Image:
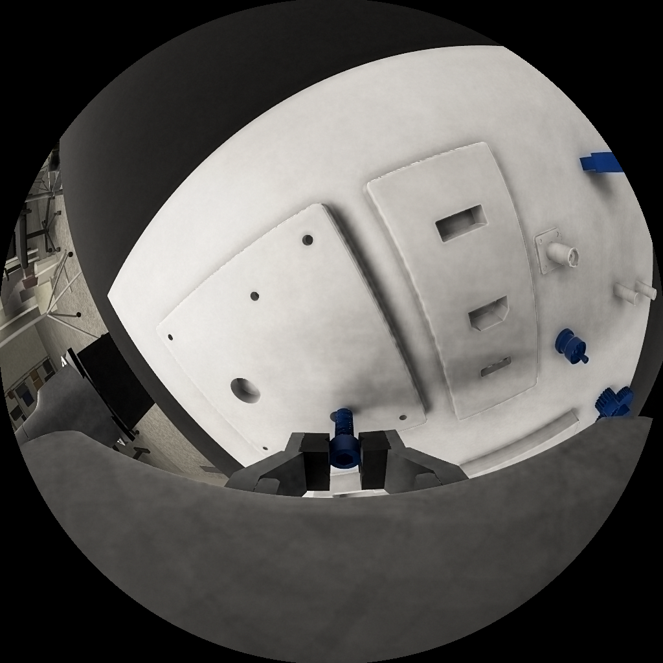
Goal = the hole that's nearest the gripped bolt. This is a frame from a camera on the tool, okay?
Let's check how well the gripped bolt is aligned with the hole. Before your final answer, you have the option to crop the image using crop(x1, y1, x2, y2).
crop(280, 370, 390, 480)
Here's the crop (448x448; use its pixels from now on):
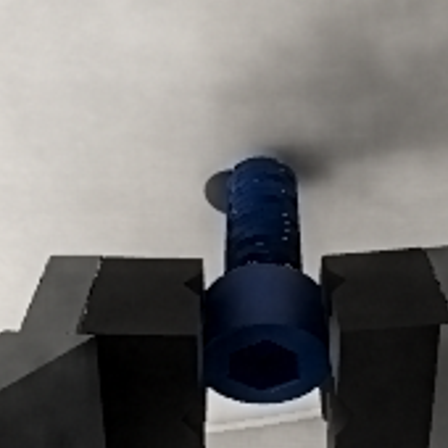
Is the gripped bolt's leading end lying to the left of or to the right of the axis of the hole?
right
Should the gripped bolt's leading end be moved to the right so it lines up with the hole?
no
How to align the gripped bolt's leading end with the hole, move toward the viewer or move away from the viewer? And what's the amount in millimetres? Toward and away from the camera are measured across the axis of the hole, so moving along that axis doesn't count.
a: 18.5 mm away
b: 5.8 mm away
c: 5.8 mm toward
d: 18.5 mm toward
b
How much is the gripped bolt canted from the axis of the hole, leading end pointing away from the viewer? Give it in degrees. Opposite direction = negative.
9
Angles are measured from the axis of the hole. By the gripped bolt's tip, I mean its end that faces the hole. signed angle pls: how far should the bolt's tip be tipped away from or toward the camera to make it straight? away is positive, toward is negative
-9°
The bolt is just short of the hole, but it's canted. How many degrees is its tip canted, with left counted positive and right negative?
+5°
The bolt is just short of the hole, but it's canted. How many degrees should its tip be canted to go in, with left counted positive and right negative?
-5°
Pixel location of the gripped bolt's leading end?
(261, 181)
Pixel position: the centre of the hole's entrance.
(241, 194)
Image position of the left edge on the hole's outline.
(205, 189)
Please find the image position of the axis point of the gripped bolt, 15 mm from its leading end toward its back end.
(263, 270)
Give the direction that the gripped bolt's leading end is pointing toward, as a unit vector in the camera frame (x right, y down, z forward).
[0.03, -0.32, 0.95]
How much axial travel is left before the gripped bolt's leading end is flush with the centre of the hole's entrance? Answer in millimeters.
2.6 mm
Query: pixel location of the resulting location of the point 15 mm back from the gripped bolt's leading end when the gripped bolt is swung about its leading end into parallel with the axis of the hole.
(248, 282)
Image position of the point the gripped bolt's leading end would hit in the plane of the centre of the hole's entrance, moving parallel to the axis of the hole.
(264, 165)
